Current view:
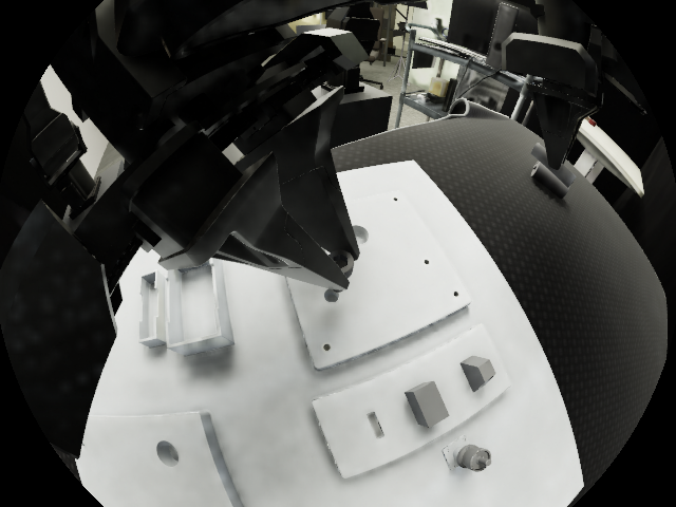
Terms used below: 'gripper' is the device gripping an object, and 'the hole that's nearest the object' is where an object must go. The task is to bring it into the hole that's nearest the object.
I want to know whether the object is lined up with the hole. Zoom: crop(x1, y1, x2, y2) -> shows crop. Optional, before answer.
crop(290, 220, 400, 330)
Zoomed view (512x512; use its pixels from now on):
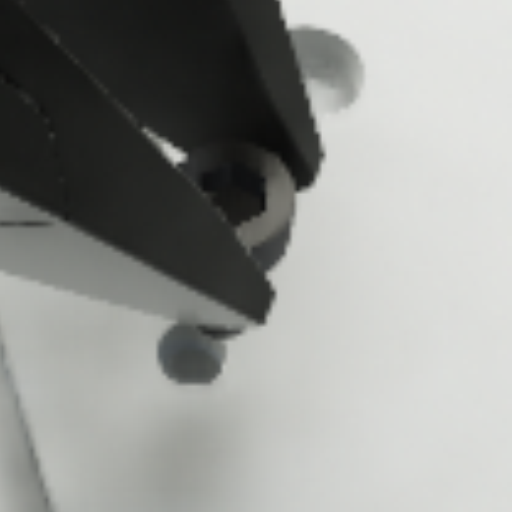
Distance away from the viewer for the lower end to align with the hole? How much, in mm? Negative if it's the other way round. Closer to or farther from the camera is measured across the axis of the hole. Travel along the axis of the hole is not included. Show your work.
Lower end at (223, 308), hole at (192, 352)
Gap along the axis ≈ 11.0 mm
Pushed straight in, it lands at (221, 344)
Its miss has a component of 9.9 px away from the viewer
Scale that way ≈ 7.06 px/mm
Offset = 9.9 / 7.06 = 1.4 mm
Answer: -1.4
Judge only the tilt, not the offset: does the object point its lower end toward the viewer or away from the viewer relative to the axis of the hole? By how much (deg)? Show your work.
If it were straight, the object would be seen about 25° from end-on
It's seen about 24° from end-on
Its rear end leans 25 - 24 = 1° toward the viewer, so its lower end points away from the viewer
Answer: away, 1°
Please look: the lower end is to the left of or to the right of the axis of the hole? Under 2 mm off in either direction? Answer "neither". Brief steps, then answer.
Lower end at (223, 308), hole at (192, 352)
Gap along the axis ≈ 11.0 mm
Pushed straight in, it lands at (221, 344)
Its miss has a component of 29.1 px to the right
Scale that way ≈ 7.7 px/mm
Offset = 29.1 / 7.7 = 3.8 mm
Answer: right
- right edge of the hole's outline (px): (226, 354)
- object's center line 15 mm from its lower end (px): (227, 252)
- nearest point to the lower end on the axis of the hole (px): (192, 317)
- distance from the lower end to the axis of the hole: 4.0 mm
